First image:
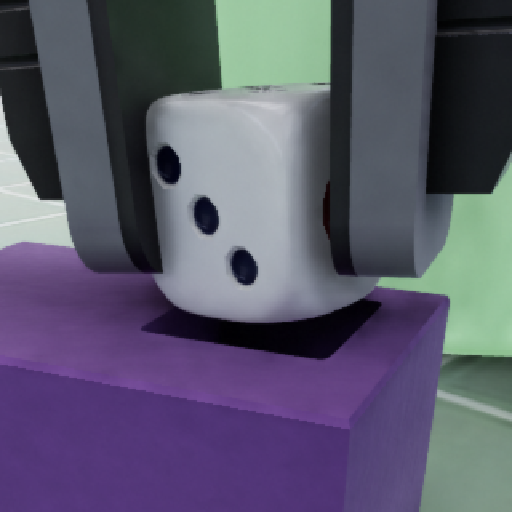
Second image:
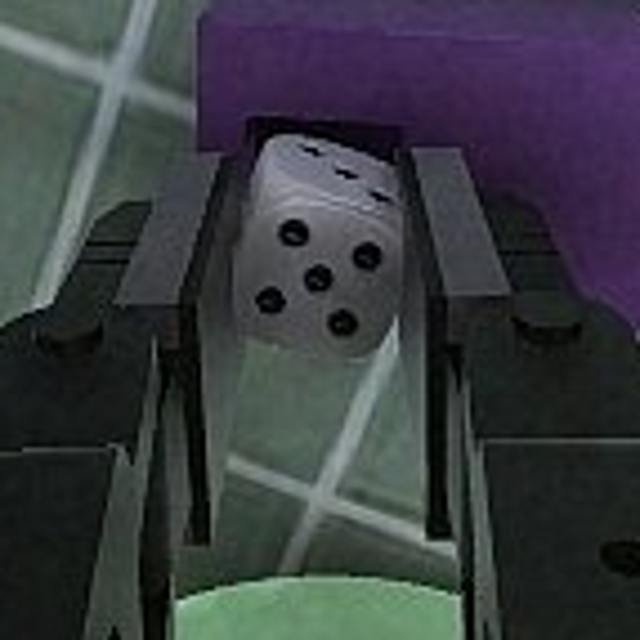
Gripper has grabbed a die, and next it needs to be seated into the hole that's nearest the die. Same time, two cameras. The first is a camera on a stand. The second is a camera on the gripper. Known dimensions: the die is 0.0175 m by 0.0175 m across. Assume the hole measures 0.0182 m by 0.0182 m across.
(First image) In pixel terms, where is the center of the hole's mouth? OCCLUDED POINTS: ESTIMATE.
(266, 315)

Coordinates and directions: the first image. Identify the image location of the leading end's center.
(273, 298)

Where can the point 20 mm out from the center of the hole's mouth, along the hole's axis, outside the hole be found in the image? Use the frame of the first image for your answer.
(272, 72)

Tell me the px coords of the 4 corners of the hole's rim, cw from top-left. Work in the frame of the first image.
(135, 330), (220, 280), (385, 302), (326, 361)

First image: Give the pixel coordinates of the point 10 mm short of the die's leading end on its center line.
(267, 184)

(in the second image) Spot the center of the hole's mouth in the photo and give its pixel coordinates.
(321, 196)

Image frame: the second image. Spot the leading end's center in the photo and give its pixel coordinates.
(319, 213)

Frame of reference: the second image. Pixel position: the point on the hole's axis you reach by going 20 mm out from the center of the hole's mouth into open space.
(303, 270)

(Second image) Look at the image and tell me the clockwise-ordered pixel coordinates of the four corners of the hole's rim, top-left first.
(243, 115), (405, 125), (397, 275), (240, 264)

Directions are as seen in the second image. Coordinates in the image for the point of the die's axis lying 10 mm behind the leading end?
(319, 249)

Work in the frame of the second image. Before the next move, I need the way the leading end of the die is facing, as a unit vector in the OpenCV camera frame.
[0.01, -0.26, 0.96]

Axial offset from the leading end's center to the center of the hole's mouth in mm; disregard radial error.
1.2 mm

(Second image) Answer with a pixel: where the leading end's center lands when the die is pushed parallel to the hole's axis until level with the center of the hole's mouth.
(320, 209)

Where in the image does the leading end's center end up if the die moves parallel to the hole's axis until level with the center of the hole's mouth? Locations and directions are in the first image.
(273, 311)

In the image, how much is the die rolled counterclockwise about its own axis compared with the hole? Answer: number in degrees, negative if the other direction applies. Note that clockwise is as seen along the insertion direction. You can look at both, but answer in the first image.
-16

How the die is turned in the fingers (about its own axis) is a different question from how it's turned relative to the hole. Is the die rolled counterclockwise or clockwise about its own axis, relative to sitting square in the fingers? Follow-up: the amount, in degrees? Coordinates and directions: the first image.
20° clockwise

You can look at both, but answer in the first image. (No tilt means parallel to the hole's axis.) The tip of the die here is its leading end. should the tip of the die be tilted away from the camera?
yes

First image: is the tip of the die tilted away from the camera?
no

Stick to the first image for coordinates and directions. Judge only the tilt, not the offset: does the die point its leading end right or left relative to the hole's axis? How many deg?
5° right

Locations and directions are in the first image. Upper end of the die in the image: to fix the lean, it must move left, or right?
right

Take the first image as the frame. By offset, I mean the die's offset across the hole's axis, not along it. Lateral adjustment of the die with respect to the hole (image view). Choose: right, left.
Left

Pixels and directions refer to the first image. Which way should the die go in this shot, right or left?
It should go left.
